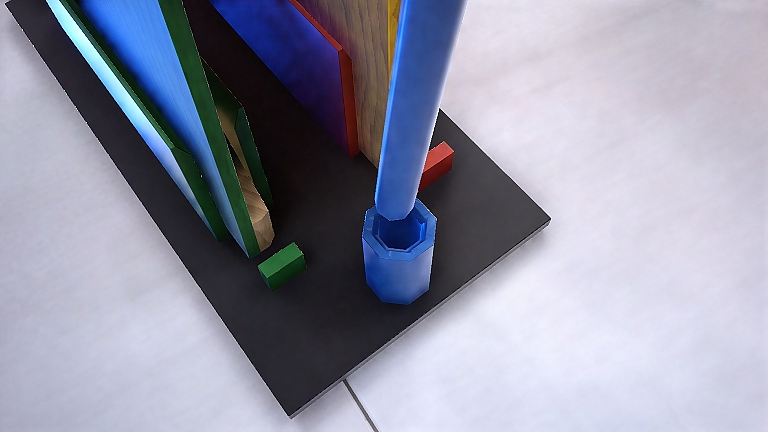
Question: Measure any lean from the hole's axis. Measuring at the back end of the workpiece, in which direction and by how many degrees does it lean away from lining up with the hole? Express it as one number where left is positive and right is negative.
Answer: -4.9°
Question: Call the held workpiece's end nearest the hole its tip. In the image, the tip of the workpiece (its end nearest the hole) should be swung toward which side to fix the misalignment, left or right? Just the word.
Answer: right
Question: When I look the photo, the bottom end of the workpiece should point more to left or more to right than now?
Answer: right
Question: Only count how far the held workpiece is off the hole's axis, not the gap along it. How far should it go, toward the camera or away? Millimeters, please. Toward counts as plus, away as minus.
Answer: +3.5 mm
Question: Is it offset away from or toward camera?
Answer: Away
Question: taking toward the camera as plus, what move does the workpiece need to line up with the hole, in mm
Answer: +3.5 mm
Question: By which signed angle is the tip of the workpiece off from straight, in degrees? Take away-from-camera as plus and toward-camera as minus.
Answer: +3.8°
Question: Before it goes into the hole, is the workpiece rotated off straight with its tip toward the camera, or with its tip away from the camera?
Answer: It's rotated with its tip away from the camera.
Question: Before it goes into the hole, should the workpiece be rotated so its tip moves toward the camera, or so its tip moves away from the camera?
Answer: It should be rotated so its tip moves toward the camera.
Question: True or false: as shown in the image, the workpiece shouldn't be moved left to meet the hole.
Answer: True
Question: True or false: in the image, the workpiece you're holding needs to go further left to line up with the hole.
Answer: False
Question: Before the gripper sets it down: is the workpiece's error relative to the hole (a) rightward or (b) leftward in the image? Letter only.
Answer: b
